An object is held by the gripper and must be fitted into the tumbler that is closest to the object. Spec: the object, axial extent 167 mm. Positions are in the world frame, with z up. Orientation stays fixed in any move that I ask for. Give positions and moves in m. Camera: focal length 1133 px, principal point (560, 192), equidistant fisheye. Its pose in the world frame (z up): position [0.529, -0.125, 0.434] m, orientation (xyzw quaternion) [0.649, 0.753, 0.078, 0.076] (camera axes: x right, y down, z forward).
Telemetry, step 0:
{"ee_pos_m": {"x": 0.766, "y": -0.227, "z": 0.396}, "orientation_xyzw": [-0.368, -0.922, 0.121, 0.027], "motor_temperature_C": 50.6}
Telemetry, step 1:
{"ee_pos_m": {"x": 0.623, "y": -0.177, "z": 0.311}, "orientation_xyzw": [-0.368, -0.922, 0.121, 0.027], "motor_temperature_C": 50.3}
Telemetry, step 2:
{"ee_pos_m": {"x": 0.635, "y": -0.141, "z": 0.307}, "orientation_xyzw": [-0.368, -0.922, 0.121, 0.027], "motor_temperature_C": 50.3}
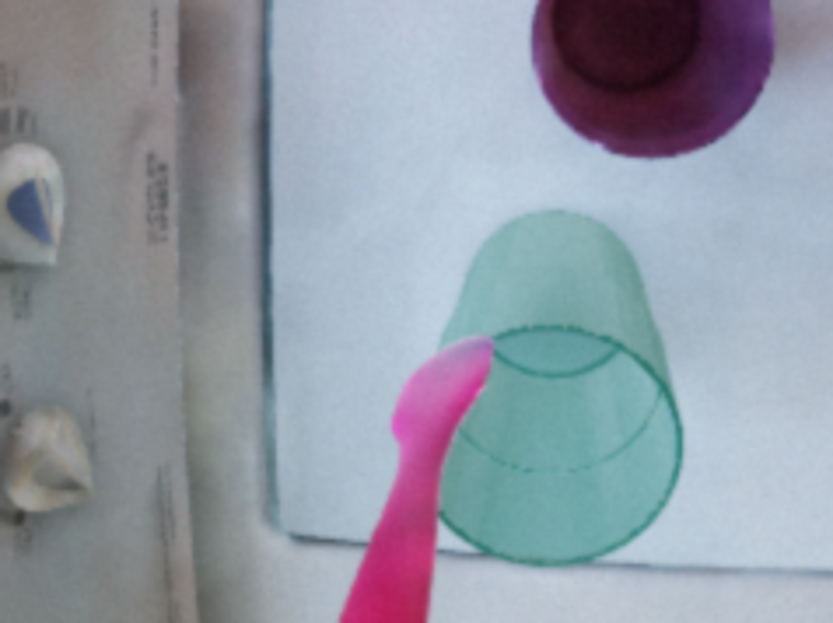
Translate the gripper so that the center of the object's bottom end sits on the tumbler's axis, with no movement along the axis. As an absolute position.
{"x": 0.666, "y": -0.111, "z": 0.307}
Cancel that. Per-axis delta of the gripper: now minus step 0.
{"x": -0.131, "y": 0.086, "z": -0.089}
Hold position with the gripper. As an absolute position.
{"x": 0.635, "y": -0.141, "z": 0.307}
